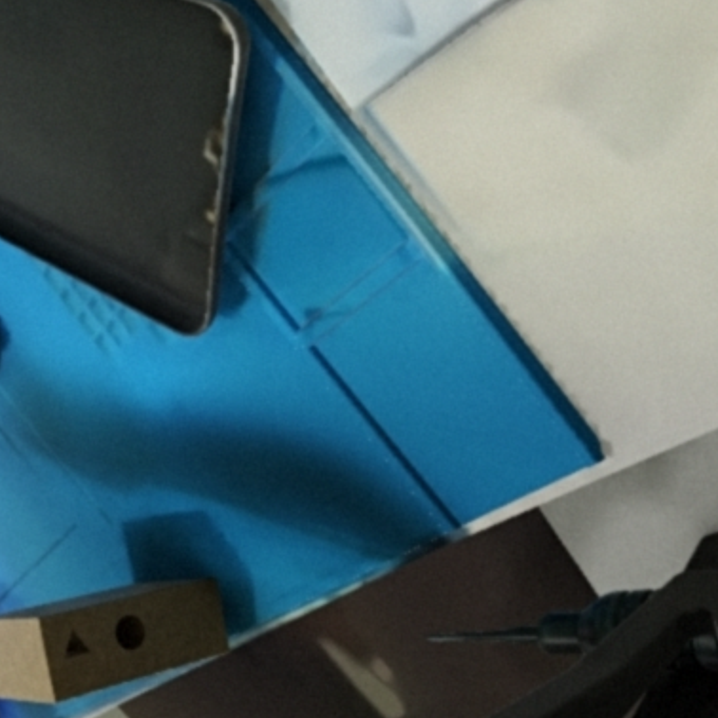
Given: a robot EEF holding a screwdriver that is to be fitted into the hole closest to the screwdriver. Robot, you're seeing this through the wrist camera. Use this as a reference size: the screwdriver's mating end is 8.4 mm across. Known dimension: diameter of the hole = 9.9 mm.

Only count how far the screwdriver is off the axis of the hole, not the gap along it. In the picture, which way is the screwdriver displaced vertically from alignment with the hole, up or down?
Down
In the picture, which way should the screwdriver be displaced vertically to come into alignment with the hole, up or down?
Up
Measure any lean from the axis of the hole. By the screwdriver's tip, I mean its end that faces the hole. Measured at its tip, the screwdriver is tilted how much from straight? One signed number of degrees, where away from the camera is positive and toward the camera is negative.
-11°
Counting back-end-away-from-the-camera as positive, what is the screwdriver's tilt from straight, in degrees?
11 degrees
